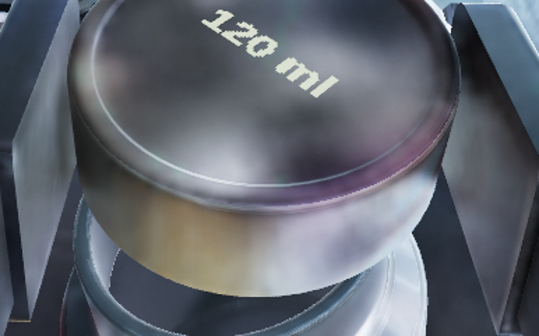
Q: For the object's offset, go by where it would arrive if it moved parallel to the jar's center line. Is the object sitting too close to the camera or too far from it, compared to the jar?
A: Too close

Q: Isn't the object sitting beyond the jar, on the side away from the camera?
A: No

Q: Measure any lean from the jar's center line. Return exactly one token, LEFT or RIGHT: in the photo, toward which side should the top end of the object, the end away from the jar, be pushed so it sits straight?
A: LEFT

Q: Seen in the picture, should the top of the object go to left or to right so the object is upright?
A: left

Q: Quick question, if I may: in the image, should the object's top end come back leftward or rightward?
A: It should come back 8° leftward.

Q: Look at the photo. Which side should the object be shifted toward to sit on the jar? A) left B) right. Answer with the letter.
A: A

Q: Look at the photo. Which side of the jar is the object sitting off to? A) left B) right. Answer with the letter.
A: B

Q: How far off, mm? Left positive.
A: -6 mm
